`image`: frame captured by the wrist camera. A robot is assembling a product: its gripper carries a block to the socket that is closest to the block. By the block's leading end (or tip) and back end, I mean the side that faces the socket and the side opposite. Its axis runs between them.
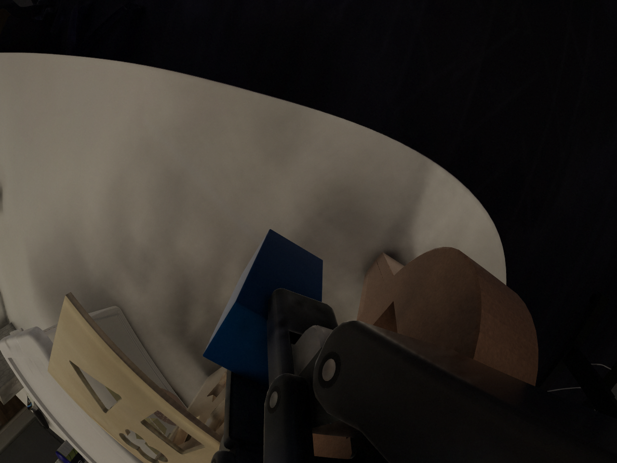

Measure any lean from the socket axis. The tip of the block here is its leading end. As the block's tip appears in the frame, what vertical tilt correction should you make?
Tip tilted down
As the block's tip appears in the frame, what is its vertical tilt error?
Tip tilted up
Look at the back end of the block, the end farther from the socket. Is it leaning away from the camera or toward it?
Toward it
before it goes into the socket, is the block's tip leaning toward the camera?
no
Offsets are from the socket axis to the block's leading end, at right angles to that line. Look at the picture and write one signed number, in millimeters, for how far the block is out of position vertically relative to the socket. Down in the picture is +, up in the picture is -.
-1.9 mm
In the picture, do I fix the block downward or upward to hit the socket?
Fix it downward in the picture.
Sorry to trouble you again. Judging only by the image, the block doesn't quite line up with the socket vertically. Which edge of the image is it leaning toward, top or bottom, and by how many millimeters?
Top, 1.9 mm
